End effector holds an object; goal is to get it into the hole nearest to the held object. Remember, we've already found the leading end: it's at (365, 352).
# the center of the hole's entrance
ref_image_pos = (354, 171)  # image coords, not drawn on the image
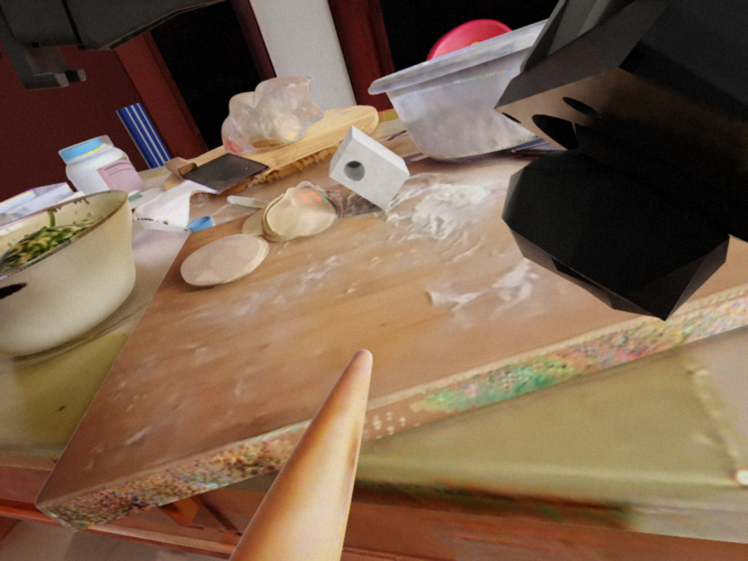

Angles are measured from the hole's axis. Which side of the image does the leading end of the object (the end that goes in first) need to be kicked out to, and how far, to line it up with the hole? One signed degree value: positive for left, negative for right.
17°
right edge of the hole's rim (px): (364, 171)
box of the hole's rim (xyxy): [343, 160, 364, 181]
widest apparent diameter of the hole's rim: 22 px
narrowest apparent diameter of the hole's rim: 21 px
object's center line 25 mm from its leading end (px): (344, 408)
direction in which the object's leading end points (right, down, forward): [0.24, -0.52, 0.82]
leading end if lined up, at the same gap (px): (365, 352)
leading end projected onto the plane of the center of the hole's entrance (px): (354, 171)
